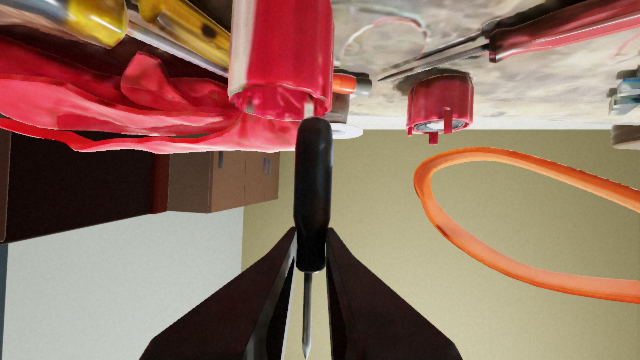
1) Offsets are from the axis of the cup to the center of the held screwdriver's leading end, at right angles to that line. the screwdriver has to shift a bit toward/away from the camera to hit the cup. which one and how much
toward, 6.7 mm
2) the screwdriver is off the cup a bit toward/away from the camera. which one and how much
away, 6.7 mm
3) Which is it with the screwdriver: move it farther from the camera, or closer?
Move it closer to the camera, 6.7 mm.
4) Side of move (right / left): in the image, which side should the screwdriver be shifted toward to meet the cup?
Left
